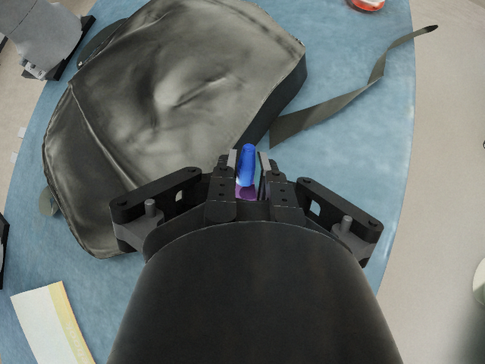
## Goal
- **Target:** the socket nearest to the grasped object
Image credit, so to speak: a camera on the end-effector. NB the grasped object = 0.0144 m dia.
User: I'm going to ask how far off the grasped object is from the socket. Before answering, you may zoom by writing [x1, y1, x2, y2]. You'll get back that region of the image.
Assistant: [200, 140, 300, 240]
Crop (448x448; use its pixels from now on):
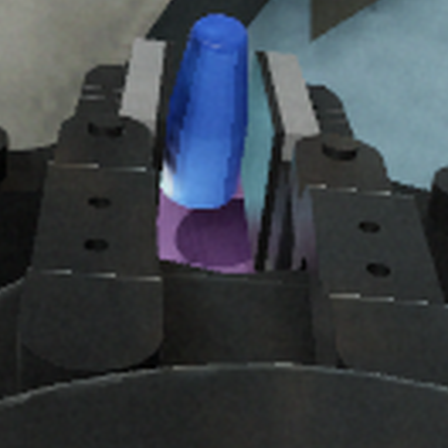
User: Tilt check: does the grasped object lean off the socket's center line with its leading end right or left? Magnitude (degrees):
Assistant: Left, 14.1°
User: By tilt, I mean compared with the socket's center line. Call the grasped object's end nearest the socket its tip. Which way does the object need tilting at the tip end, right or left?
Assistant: Right
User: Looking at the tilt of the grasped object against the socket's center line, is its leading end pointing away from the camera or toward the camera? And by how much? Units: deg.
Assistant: Away, 8.1°
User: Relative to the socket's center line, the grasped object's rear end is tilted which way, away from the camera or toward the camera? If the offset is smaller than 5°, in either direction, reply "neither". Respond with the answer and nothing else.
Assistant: Toward
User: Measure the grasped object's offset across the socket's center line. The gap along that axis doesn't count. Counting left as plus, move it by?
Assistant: -2.9 mm
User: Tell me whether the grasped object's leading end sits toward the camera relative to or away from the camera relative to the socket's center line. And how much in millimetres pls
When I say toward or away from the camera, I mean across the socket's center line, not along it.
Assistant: Away, 0.4 mm
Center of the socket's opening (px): [224, 231]
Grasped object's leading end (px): [198, 180]
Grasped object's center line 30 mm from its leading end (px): [218, 47]
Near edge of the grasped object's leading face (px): [202, 210]
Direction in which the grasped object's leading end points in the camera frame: [-0.10, 0.69, 0.72]
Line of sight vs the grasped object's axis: 44.7°
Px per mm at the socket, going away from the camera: 3.7
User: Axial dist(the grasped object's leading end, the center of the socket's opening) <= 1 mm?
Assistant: No
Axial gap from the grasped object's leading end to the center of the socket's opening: 12.7 mm
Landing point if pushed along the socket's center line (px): [209, 233]
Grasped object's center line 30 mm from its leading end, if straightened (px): [169, 36]
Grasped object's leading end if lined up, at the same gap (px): [214, 178]
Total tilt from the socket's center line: 16.2°
